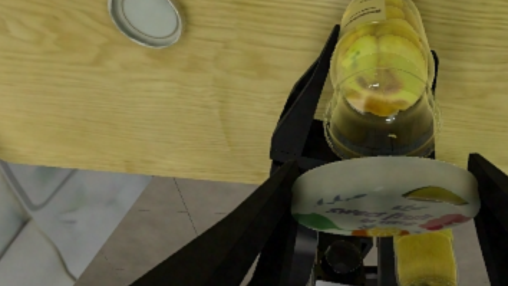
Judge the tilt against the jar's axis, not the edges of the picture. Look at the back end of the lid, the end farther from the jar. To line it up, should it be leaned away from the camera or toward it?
Toward it
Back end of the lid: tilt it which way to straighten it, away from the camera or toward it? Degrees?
Toward the camera, 21°
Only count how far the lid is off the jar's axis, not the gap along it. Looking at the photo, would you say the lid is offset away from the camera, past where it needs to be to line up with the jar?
No
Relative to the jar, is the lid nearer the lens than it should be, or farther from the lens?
Nearer
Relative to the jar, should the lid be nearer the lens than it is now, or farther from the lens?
Farther
